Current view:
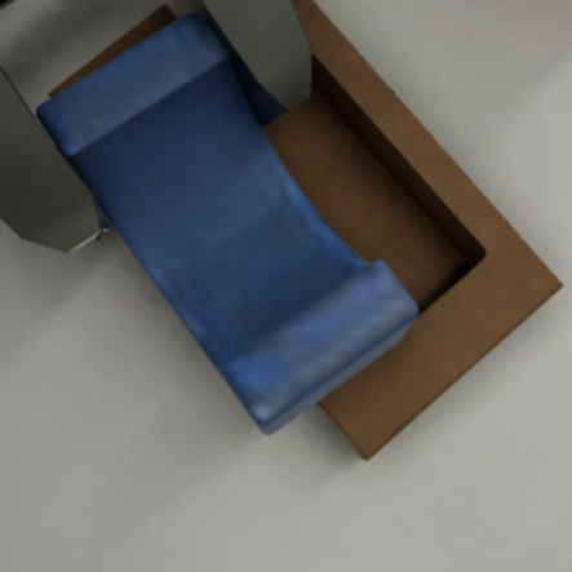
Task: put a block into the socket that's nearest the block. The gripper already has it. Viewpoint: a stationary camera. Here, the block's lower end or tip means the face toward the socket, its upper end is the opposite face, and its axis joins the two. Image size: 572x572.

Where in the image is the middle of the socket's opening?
(317, 182)
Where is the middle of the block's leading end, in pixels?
(236, 252)
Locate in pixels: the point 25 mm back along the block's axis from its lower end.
(227, 215)
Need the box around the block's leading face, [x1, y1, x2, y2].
[68, 76, 403, 439]
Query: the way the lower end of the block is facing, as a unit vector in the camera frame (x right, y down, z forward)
[-0.11, 0.18, 0.98]
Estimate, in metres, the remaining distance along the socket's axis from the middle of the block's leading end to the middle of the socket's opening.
Can't tell exactly from nearly end-on: probably 0.0000 to 0.0150 m. A look from the side would help.
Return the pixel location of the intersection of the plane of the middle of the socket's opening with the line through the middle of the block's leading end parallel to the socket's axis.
(237, 256)
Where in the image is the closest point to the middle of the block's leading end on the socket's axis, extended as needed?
(317, 177)
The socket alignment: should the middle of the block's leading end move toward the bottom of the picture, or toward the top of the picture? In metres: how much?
up, 0.0140 m
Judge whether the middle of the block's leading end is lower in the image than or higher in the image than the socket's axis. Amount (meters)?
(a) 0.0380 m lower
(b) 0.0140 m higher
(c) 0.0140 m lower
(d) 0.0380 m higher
c
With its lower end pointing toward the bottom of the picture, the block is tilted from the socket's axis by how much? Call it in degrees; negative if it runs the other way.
3
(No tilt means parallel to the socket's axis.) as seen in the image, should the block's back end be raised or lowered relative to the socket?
it should be lowered.
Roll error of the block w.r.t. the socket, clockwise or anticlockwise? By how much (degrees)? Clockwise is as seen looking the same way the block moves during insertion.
clockwise, 5°
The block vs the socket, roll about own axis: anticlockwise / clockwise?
clockwise
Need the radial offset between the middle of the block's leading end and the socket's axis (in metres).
0.0200 m
